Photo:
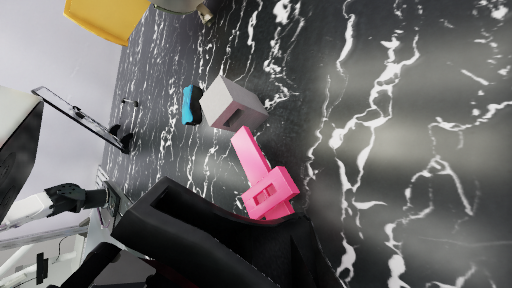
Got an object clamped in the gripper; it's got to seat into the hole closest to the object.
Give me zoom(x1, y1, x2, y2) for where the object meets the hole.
zoom(170, 100, 300, 230)
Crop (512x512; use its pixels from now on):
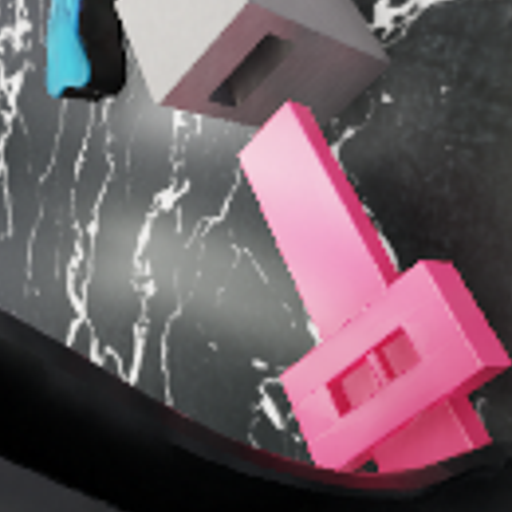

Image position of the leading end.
(271, 130)

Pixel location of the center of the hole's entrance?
(251, 72)

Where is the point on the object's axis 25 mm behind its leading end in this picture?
(304, 195)

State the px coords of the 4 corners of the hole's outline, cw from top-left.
(268, 32), (298, 44), (237, 108), (205, 100)

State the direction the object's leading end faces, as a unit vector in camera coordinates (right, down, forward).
[-0.41, -0.76, 0.50]

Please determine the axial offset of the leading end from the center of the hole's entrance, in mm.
15.4

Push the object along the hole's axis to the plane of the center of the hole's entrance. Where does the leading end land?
(253, 92)

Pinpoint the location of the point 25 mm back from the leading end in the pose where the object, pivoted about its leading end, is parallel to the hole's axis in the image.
(305, 199)

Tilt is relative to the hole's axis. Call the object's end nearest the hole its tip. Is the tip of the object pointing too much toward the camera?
No

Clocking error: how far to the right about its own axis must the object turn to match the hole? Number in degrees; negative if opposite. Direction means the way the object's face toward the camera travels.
1

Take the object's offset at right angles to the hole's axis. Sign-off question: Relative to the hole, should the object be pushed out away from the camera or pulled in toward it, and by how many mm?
In toward the camera, 9.4 mm

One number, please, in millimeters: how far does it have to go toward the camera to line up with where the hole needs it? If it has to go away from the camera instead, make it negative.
+9.4 mm
